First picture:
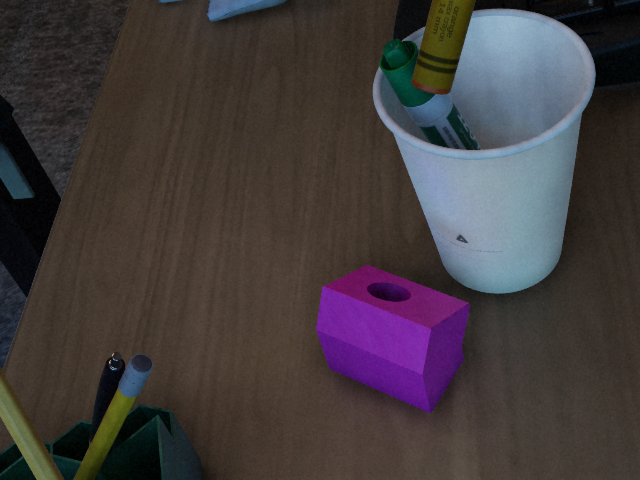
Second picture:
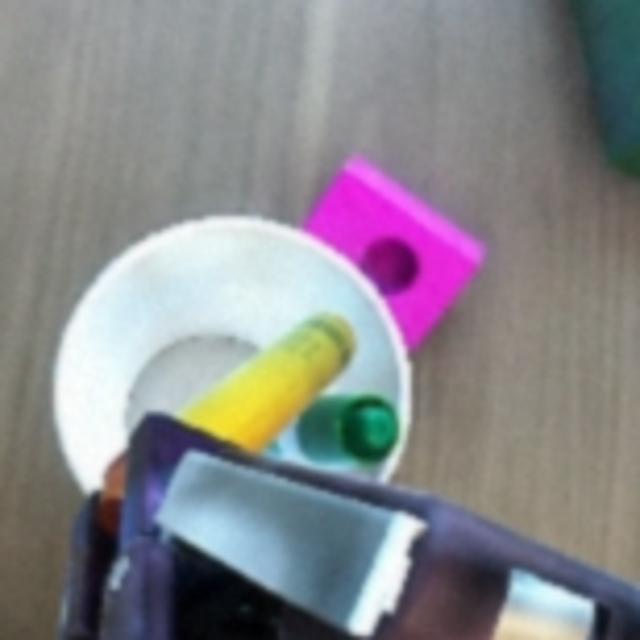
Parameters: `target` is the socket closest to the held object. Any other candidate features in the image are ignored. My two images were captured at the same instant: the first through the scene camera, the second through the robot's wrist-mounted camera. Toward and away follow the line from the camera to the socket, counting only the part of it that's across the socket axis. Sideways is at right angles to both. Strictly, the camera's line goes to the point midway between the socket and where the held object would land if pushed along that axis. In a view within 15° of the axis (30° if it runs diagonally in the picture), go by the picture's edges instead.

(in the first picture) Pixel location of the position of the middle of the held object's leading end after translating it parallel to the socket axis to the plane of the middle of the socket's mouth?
[393, 296]
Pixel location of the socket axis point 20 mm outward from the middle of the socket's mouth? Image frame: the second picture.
[379, 283]
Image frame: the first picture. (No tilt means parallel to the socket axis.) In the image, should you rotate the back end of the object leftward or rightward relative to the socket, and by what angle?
Leftward, 5°
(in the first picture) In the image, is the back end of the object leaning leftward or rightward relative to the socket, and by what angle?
Rightward, 5°
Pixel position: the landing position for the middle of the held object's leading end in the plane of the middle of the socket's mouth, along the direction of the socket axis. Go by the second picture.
[384, 252]
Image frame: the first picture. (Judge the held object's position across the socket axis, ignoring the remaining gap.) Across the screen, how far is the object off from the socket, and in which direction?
2 mm to the right
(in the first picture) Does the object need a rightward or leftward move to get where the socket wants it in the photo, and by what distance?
Leftward, 2 mm
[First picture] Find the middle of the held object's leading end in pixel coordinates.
[430, 88]
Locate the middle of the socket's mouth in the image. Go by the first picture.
[389, 291]
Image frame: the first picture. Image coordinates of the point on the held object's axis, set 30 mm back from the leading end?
[450, 13]
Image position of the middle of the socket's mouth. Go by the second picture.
[389, 266]
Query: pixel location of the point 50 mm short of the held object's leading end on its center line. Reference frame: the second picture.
[256, 403]
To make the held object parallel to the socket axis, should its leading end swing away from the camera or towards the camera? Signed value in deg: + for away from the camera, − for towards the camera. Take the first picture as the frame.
-3
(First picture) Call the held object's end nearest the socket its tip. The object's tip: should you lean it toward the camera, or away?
toward
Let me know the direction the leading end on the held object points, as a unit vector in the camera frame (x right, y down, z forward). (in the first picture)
[-0.21, 0.88, 0.42]
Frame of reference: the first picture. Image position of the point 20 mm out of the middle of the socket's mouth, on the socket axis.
[396, 249]
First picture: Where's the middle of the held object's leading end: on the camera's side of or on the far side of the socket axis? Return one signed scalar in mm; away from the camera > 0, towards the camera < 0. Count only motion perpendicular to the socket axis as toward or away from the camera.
-4
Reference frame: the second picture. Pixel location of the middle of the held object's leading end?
[325, 343]
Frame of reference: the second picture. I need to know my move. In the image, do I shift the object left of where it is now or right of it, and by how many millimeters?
Right of it, 4 mm
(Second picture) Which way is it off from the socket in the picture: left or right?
Left
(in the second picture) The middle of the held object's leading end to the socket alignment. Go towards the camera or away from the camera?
Away
